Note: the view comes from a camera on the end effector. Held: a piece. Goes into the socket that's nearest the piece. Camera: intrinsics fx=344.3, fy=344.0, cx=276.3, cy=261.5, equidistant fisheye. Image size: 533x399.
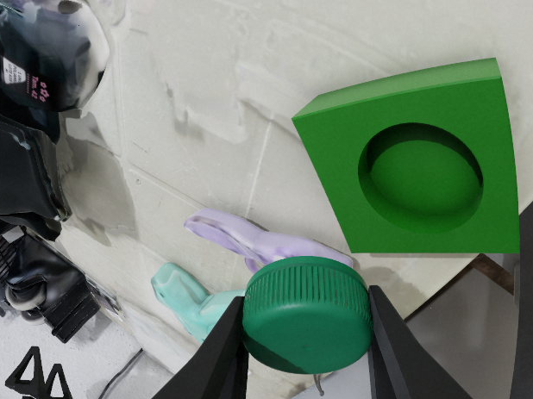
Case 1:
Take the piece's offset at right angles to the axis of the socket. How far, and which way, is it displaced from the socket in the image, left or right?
18.1 mm left
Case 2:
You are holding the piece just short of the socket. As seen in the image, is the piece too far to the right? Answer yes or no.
No
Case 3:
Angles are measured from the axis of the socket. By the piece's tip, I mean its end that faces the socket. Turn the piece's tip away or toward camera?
toward
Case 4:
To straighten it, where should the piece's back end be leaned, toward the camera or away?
It should be leaned away from the camera.
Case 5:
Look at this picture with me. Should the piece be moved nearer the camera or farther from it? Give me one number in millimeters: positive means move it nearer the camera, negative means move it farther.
+34.6 mm
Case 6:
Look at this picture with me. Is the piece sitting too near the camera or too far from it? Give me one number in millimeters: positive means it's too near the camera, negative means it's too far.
-34.6 mm
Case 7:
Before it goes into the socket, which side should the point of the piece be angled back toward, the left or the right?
It should be angled back toward the right.
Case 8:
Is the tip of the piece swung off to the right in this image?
No.
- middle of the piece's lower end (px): (306, 301)
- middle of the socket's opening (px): (419, 183)
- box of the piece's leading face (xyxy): [244, 256, 368, 335]
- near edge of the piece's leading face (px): (319, 256)
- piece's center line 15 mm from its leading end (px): (306, 337)
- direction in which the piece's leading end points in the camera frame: [0.06, -0.70, 0.71]
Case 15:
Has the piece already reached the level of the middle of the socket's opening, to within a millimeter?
no
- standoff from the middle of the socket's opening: 41.4 mm
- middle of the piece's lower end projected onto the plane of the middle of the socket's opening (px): (347, 226)
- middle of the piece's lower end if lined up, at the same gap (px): (390, 266)
